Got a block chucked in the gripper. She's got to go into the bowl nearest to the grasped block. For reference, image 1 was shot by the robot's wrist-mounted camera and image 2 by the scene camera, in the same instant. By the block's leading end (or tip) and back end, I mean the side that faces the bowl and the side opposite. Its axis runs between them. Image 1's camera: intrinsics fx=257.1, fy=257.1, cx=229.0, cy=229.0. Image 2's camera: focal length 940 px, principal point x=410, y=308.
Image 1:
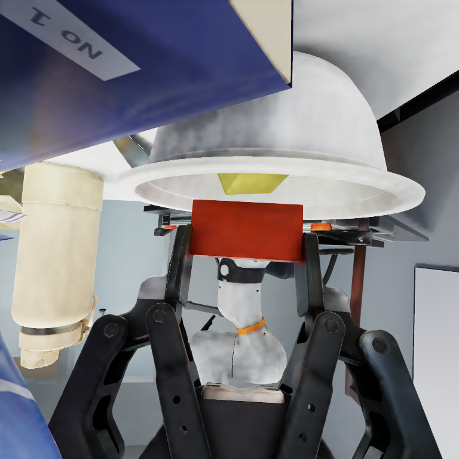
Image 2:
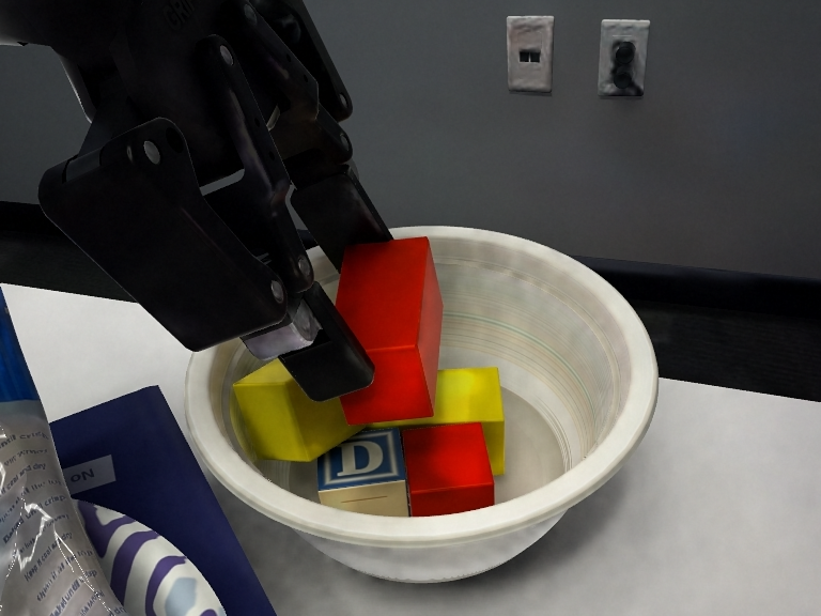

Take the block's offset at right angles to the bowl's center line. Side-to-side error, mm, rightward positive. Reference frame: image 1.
-6.8 mm

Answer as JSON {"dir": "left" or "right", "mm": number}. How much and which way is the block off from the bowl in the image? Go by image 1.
{"dir": "left", "mm": 6.8}

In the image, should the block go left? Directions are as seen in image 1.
No

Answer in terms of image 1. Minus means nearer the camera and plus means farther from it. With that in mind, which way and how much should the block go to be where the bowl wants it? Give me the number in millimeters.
+6.4 mm

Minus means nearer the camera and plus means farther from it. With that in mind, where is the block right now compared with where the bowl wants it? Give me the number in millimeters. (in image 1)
-6.4 mm

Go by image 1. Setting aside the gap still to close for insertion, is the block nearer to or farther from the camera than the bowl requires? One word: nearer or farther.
nearer

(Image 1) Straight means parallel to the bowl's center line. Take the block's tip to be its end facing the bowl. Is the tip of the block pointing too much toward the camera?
No

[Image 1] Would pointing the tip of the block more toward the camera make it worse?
No
